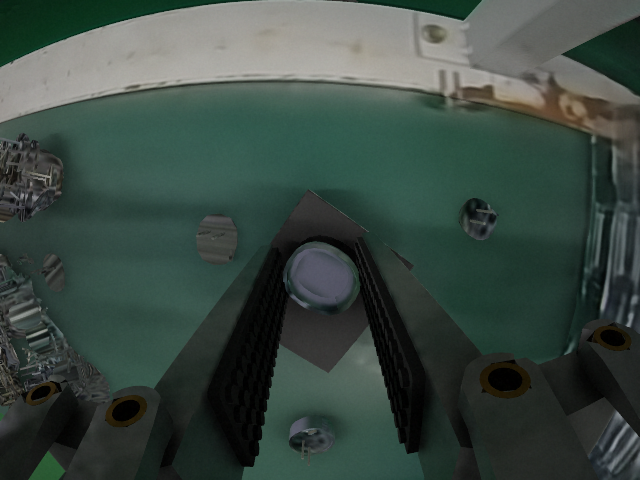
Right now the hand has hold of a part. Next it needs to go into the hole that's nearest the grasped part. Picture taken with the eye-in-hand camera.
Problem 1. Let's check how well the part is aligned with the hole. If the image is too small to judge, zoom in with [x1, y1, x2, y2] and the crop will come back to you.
[210, 190, 380, 360]
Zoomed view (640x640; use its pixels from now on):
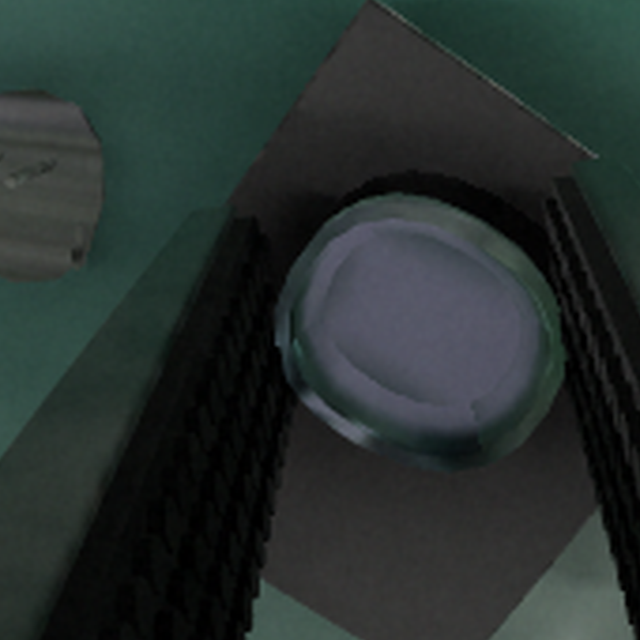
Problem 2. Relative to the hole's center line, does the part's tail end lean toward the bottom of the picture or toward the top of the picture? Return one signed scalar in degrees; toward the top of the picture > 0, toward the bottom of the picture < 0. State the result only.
+5
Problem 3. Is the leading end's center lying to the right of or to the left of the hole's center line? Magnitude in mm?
2 mm left
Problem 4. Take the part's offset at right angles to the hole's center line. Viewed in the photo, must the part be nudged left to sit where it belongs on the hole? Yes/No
No
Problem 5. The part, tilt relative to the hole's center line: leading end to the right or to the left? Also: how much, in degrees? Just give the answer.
2 deg right
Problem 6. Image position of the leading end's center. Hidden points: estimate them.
x=423, y=315
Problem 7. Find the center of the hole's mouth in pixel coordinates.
x=438, y=300
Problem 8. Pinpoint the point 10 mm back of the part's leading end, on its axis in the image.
x=421, y=334
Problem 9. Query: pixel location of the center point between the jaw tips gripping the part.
x=417, y=301
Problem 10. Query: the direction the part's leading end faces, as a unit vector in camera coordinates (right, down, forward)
[0.02, -0.07, 1.00]
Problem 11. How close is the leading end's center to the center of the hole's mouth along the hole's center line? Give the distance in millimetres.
Unclear when looking along the axis: about 0 to 13 mm. A look from the side would settle it.
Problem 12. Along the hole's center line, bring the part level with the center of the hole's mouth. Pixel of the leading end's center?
x=422, y=305
